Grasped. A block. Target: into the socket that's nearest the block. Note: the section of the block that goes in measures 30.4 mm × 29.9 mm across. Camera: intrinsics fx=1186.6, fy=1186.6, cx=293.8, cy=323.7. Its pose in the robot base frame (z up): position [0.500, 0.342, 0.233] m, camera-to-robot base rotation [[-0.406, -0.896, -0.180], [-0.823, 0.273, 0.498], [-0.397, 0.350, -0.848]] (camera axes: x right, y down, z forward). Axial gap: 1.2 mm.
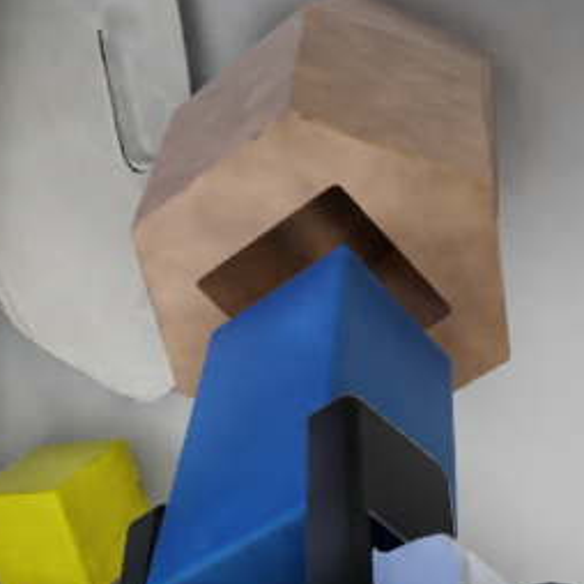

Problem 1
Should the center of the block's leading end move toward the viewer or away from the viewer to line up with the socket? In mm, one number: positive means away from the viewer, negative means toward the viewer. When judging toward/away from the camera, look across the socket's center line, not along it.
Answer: -9
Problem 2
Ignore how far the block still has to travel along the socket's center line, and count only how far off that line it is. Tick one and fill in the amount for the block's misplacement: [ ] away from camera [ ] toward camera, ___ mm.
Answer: Away from camera, 9 mm
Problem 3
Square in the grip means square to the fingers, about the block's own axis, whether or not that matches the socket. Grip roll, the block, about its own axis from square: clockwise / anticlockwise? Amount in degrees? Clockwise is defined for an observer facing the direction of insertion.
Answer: 0 deg
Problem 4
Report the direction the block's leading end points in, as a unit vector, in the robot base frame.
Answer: [0.33, 0.18, -0.92]
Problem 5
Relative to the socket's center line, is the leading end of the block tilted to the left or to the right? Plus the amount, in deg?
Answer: right, 1 deg
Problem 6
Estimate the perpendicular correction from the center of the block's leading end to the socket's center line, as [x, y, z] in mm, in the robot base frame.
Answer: [8.2, -3.3, 2.2]
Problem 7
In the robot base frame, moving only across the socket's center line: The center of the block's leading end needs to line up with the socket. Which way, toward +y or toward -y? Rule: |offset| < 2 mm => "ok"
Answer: -y
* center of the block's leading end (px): (332, 346)
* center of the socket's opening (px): (324, 297)
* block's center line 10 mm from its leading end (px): (328, 382)
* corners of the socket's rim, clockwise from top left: (193, 283), (336, 180), (456, 312), (314, 401)
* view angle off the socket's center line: 33 deg
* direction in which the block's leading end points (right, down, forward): [0.08, -0.57, 0.82]
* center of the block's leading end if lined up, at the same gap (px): (324, 301)
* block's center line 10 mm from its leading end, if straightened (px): (329, 381)
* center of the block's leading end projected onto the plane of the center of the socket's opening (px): (332, 342)
